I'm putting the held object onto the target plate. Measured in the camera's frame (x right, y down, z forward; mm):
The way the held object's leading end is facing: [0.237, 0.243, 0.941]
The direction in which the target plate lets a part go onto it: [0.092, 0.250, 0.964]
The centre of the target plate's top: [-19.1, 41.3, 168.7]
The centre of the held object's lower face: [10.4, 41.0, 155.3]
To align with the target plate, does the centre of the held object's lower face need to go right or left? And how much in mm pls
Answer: Left, 31 mm
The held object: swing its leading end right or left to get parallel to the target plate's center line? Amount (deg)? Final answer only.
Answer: Left, 8 degrees
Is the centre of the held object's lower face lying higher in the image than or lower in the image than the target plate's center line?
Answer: Lower
